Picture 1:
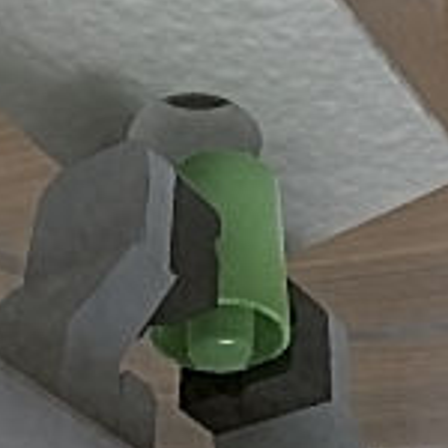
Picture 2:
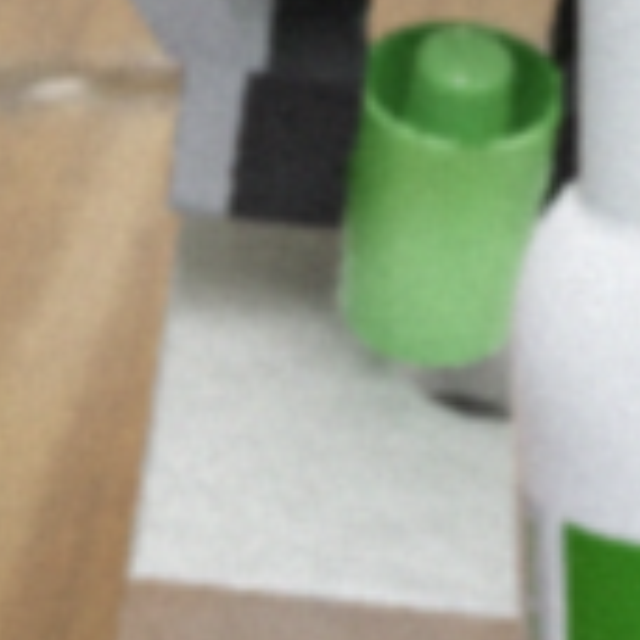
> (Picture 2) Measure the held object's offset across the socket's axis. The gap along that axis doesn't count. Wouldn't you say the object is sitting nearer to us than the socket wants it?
Yes

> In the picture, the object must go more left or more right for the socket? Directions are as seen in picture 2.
More right

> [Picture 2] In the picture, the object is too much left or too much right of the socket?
Too much left

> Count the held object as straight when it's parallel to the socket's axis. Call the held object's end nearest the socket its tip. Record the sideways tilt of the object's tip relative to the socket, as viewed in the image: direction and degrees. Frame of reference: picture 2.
Right, 3°

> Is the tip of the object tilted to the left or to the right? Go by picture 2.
The tip is tilted to the right.
